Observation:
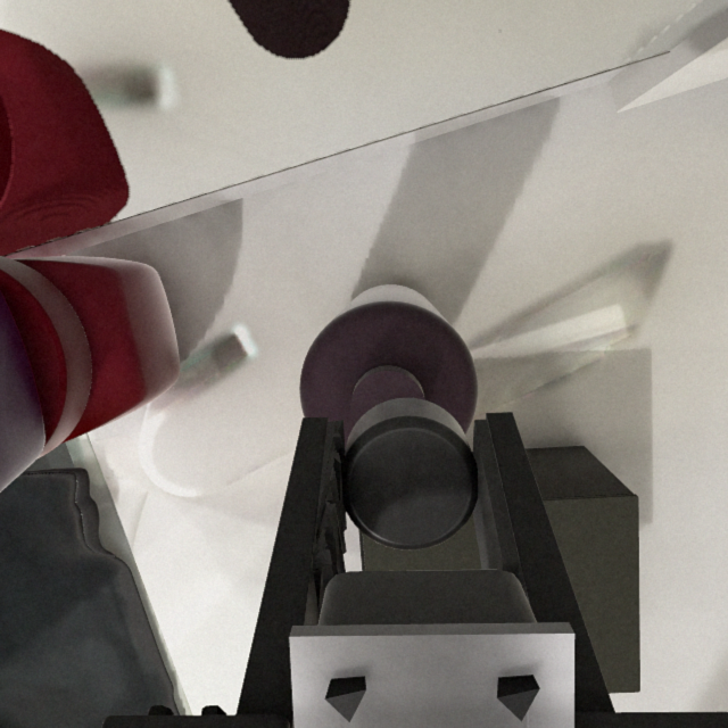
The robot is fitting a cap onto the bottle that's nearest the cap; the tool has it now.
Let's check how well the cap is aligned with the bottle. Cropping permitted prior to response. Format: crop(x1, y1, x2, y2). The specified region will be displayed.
crop(260, 370, 510, 620)
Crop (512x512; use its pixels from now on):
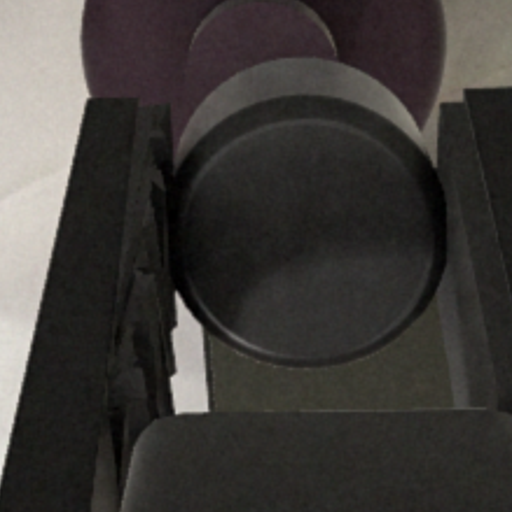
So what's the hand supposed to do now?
Shift the cap 5.6 mm left and 3.4 mm up in the image. Then push it straight on.
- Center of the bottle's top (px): [261, 78]
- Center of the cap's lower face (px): [301, 180]
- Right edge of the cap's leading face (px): [429, 182]
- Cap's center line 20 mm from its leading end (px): [305, 231]
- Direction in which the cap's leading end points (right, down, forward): [0.04, -0.16, 0.99]
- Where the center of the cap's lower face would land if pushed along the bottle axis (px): [295, 98]
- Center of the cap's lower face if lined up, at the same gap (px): [259, 155]
